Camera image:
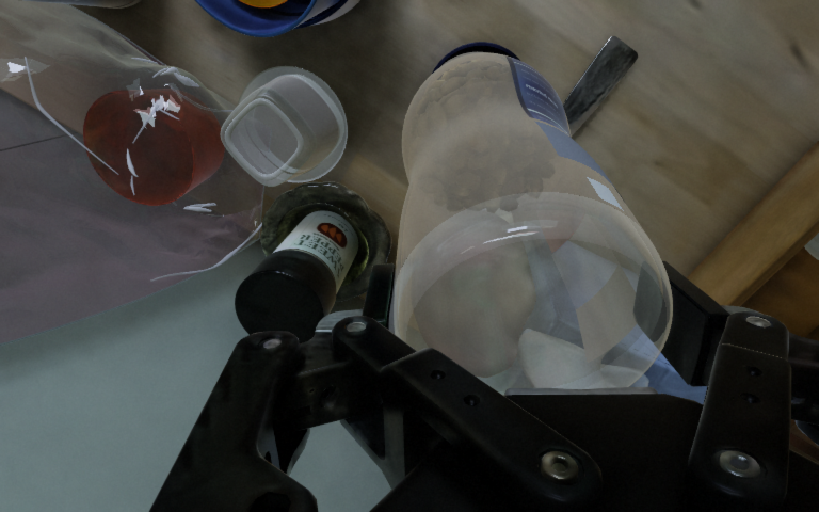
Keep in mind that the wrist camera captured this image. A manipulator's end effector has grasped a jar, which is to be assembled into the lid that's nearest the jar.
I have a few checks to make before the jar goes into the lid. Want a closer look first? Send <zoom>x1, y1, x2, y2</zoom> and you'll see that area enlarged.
<zoom>220, 0, 640, 420</zoom>
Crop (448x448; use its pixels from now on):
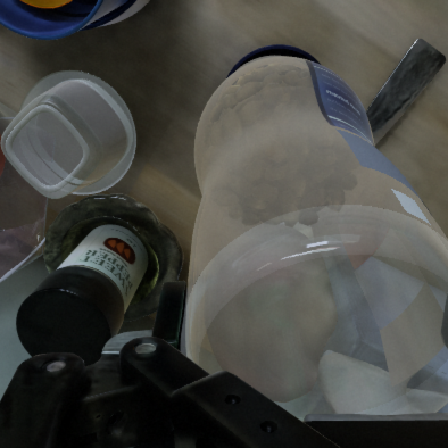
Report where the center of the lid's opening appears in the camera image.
x=275, y=106
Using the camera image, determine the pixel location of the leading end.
x=270, y=111
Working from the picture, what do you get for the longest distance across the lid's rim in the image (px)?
113
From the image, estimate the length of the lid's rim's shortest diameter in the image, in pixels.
106
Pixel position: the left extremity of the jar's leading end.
x=216, y=112
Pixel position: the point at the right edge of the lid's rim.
x=330, y=107
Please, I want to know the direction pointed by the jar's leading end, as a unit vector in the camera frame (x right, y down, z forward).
[0.02, -0.61, 0.79]
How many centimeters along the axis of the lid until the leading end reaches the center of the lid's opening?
Hard to tell when looking along the axis: probably 0.00 to 2.90 cm. A side view would settle it.
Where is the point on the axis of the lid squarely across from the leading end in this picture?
x=275, y=108
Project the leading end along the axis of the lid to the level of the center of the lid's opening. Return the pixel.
x=270, y=109
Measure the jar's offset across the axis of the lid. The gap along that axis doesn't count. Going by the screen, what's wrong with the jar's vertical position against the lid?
It's low
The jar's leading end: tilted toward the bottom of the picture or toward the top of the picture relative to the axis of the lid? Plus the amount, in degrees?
13° up
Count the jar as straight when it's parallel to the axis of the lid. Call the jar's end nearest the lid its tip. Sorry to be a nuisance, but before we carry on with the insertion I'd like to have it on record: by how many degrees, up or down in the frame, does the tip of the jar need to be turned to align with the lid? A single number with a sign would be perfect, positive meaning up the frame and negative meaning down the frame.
-13°
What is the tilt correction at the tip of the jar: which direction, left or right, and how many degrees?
Right, 5°
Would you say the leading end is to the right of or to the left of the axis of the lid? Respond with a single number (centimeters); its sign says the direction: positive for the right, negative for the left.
-0.29
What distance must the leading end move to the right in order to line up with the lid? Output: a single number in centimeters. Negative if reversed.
+0.29
